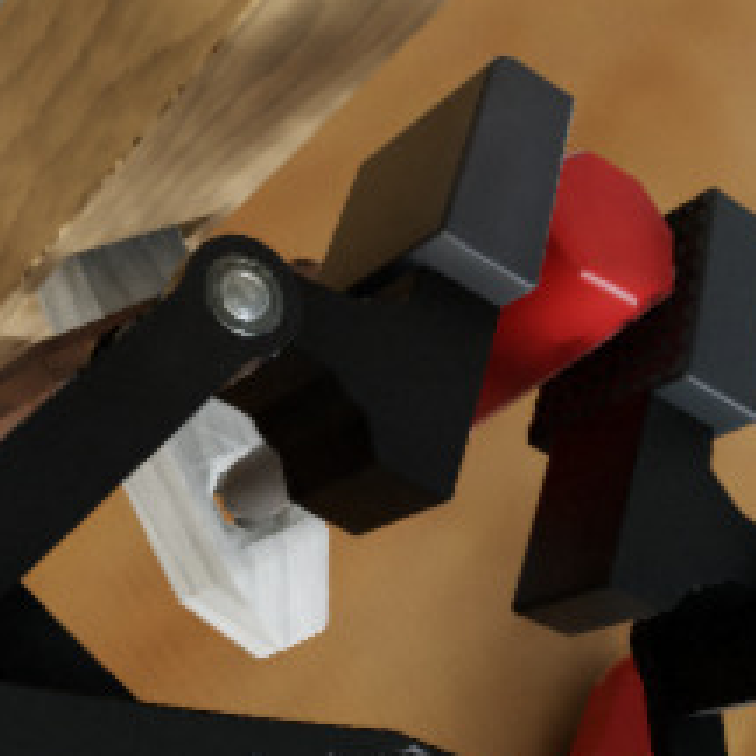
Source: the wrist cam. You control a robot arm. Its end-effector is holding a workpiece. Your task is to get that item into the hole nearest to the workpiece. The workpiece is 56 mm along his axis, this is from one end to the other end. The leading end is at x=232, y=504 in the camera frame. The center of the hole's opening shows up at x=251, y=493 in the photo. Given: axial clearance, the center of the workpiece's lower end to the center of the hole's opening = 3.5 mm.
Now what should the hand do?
Swing the workpiece's tail end 3° toward the bottom of the picture and 8° to the near side, pivoting on its leading end. Move the workpiece 5 mm to the far side. Then guide it straight in.
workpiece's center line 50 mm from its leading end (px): x=564, y=260
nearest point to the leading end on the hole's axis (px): x=266, y=484
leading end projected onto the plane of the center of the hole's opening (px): x=217, y=513
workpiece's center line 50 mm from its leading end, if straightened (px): x=533, y=319
